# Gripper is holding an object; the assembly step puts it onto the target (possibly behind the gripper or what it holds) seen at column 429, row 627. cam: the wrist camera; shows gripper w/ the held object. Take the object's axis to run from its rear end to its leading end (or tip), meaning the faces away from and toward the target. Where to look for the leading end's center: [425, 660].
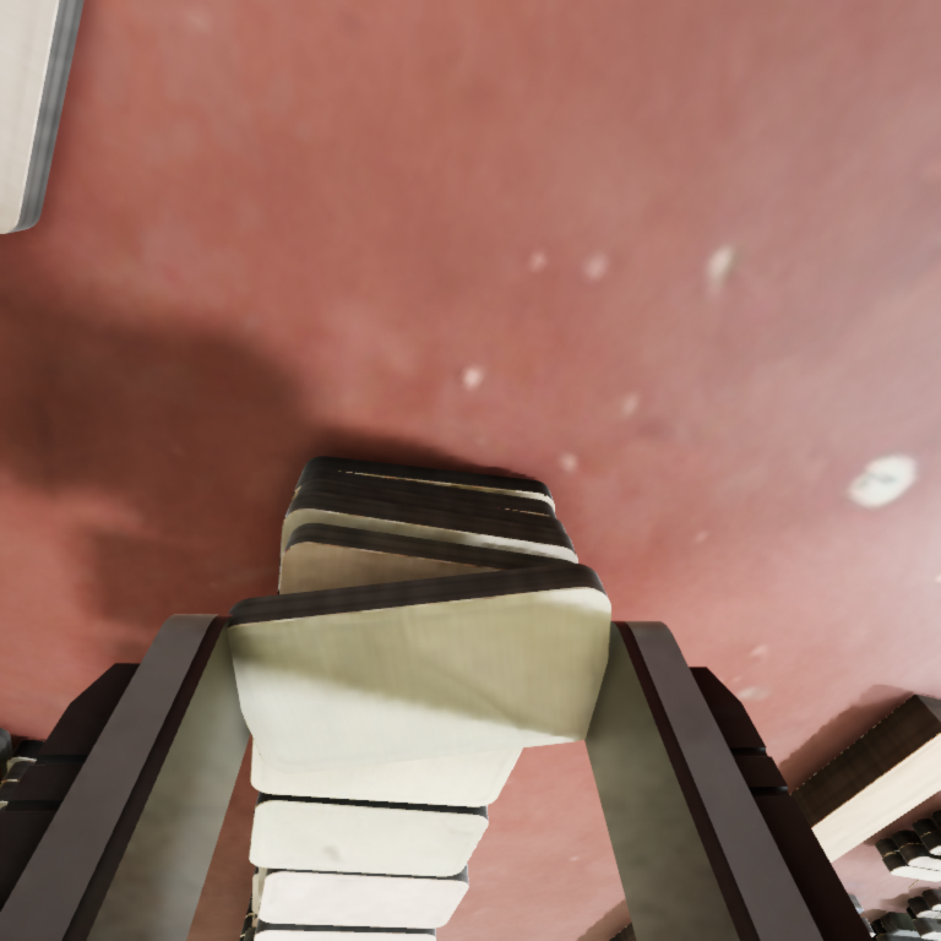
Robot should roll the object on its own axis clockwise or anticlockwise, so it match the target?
clockwise

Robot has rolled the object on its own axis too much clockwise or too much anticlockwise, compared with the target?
anticlockwise

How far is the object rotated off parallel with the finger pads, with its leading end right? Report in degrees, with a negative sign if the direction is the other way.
0

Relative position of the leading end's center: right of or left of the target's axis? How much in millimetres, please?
Left, 0.4 mm

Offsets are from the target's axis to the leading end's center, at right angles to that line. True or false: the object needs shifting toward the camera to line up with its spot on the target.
False

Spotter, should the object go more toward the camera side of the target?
No

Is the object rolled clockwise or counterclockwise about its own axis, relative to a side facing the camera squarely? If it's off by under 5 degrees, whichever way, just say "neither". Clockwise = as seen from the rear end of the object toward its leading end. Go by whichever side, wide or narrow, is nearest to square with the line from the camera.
Counterclockwise

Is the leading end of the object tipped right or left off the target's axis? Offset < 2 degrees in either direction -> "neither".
neither

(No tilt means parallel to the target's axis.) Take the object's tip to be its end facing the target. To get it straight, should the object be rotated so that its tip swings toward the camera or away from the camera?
Toward the camera

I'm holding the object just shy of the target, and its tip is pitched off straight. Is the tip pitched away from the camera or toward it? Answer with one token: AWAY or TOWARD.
AWAY
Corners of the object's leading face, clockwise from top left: [218, 600], [601, 558], [594, 709], [278, 745]
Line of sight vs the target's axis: 48 degrees
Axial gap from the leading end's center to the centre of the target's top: 11.7 mm
